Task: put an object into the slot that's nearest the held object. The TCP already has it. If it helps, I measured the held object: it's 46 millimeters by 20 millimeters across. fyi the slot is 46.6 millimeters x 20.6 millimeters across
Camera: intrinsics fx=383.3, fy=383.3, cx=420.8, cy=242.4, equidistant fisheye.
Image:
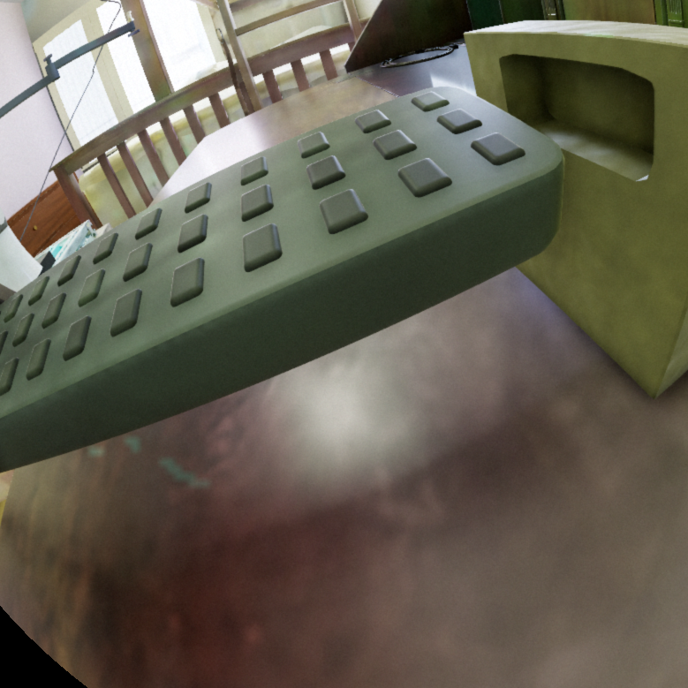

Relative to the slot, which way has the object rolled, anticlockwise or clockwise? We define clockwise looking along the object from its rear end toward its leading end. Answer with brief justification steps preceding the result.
Across its leading end, its midline runs from (503, 107) to (508, 180)
Matched to the slot, that would run from (499, 105) to (512, 183)
So it's rolled about 9° clockwise
Answer: clockwise
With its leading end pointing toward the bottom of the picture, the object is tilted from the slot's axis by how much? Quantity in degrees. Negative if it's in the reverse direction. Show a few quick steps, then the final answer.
Leading end at (506, 146)
50 mm back along its center line: (272, 242)
If it were straight, that would be at (271, 241)
The difference has a component of 1.8 px toward the bottom of the picture
At about 5.41 px/mm, that's 1.8 / 5.41 = 0.3 mm
Its rear end leans asin(0.3 / 50) = 0° that way
Answer: 0
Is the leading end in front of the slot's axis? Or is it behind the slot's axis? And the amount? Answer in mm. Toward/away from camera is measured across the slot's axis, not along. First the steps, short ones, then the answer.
Leading end at (506, 146), slot at (564, 106)
Gap along the axis ≈ 13.5 mm
Pushed straight in, it lands at (555, 128)
Its miss has a component of 15.7 px away from the viewer
Scale that way ≈ 2.71 px/mm
Offset = 15.7 / 2.71 = 5.8 mm
Answer: behind, 5.8 mm
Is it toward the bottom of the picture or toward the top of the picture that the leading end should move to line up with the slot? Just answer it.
up
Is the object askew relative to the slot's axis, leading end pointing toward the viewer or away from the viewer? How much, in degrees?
0 degrees
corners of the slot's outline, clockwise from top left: (497, 52), (653, 74), (651, 189), (510, 128)
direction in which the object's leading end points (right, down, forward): [0.90, -0.40, 0.18]
